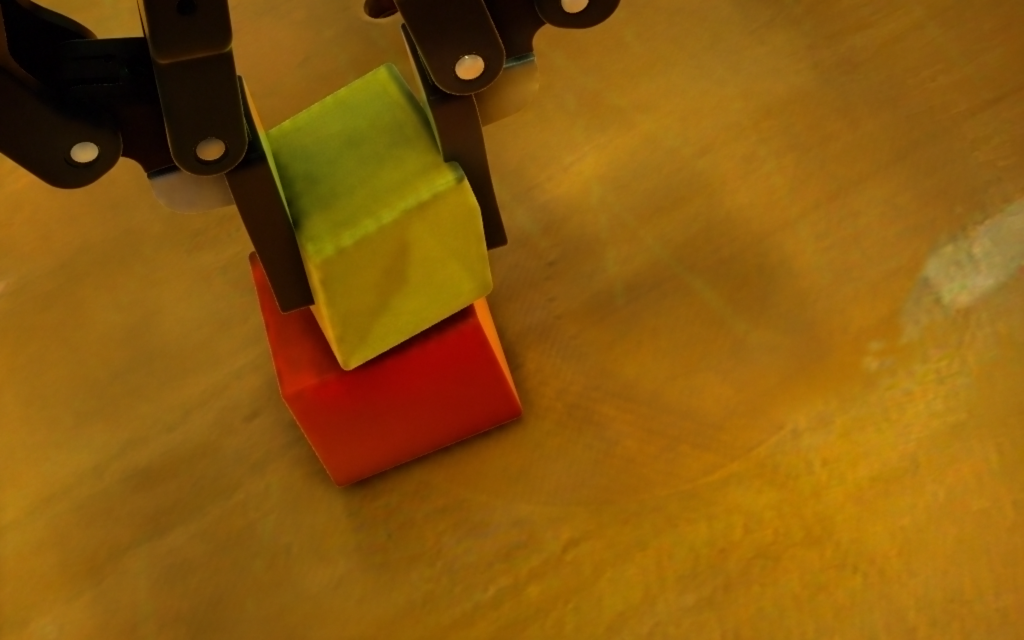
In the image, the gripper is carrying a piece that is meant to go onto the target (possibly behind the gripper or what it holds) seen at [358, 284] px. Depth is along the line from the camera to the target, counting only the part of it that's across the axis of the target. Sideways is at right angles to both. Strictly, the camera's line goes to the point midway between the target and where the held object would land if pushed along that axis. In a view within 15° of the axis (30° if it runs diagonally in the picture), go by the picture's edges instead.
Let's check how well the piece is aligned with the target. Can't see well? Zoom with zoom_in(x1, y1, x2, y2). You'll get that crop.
zoom_in(50, 0, 640, 590)
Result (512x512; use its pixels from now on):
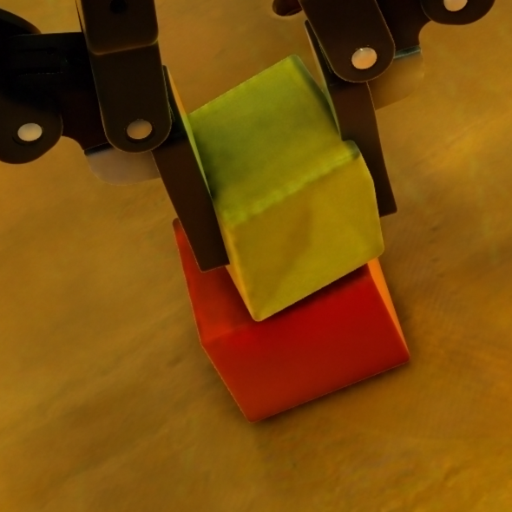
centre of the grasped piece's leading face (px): (292, 237)
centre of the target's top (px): (267, 246)
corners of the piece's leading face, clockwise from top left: (200, 220), (325, 155), (389, 256), (256, 326)
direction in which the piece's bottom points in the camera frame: [0.27, 0.63, 0.73]
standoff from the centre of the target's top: 3.3 mm
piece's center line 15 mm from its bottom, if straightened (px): (269, 189)
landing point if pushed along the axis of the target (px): (297, 248)
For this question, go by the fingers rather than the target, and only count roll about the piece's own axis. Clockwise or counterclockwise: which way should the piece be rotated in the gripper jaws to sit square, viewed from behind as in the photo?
Clockwise
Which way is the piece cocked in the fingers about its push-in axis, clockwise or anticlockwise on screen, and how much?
anticlockwise, 9°
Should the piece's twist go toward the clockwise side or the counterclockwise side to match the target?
clockwise
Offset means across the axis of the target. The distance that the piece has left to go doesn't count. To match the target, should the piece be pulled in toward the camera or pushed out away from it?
Pushed out
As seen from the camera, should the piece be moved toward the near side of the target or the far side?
far
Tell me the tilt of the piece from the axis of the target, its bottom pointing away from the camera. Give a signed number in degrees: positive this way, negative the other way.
-1
